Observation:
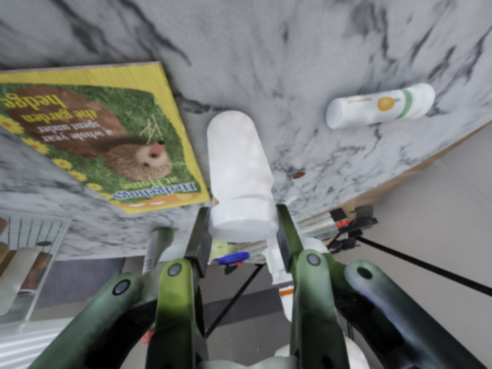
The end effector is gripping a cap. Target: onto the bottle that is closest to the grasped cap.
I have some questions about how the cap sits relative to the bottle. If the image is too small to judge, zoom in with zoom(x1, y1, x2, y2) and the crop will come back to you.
zoom(160, 140, 300, 280)
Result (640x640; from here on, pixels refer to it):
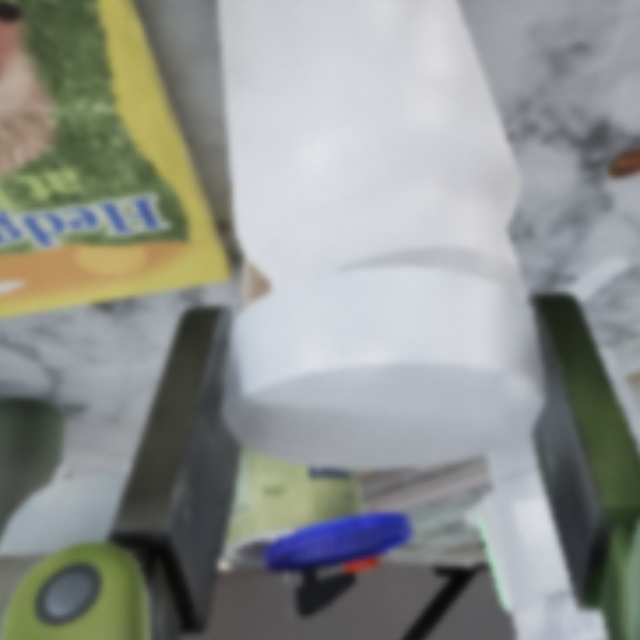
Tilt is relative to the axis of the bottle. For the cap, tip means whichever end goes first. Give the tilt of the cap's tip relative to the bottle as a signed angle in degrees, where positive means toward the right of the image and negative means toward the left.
+8°
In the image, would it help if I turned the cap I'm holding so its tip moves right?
No
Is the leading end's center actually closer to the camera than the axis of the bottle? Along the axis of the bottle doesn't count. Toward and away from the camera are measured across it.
yes
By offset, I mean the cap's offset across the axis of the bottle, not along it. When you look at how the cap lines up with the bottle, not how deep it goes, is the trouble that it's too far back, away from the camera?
No
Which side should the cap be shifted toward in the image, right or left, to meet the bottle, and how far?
Right, 3.5 mm
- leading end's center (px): [384, 342]
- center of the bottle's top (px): [402, 315]
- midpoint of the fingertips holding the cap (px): [384, 334]
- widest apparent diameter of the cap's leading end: 310 px
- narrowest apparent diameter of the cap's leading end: 130 px
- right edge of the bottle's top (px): [524, 289]
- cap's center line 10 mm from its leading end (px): [387, 406]
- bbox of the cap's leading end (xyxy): [229, 265, 538, 397]
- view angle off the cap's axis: 66°
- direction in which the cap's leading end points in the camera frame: [-0.05, -0.82, 0.57]
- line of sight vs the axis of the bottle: 64°
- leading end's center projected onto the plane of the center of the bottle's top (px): [378, 307]
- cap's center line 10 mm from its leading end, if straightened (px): [397, 405]
